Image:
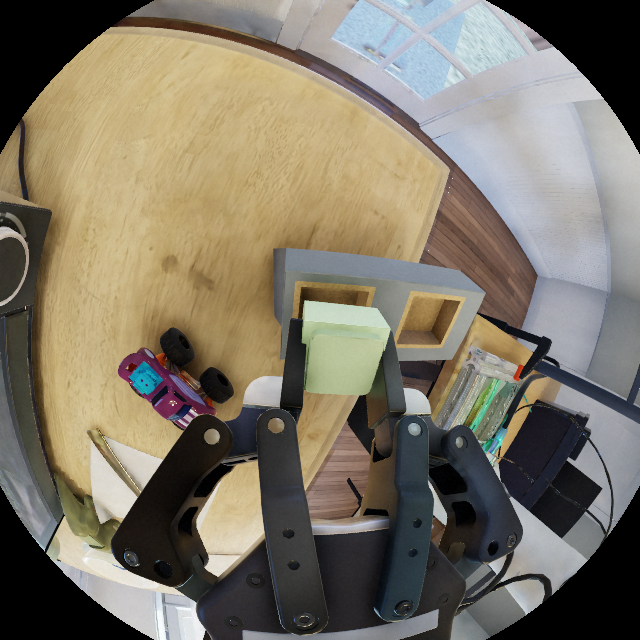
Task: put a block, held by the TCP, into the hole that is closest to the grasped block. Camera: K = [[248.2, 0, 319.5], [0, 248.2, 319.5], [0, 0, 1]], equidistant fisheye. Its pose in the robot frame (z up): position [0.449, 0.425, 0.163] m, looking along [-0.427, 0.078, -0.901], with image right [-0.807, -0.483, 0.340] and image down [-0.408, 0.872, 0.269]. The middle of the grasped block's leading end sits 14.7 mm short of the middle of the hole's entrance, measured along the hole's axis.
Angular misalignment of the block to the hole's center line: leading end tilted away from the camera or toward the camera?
away
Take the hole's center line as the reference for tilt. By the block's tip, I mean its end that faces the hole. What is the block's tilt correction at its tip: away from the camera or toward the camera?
The tip needs 10° toward the camera.
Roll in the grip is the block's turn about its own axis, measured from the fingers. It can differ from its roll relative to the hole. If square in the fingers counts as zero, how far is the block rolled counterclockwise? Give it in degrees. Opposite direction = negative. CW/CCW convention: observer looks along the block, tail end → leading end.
1
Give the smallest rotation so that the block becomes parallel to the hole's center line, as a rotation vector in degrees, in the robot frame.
[-6, -7, 3]
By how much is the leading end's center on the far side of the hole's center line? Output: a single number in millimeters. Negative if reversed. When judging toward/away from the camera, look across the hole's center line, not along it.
0.1
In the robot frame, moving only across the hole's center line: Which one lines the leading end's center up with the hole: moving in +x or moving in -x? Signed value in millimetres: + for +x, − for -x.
0.3
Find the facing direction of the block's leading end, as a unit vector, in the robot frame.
[-0.16, -0.28, -0.95]
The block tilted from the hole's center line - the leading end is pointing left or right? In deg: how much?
0°
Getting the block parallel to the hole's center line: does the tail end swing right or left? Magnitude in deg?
0°
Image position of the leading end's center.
(336,336)
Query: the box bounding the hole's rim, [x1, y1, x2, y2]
[295, 286, 369, 343]
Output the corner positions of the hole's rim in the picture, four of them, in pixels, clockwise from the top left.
(301,286), (369,291), (355,343), (295,341)
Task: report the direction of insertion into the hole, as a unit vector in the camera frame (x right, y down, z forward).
[-0.10, -0.58, 0.81]
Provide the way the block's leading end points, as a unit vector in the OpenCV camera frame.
[-0.06, -0.43, 0.90]
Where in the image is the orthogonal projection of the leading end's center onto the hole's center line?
(335,336)
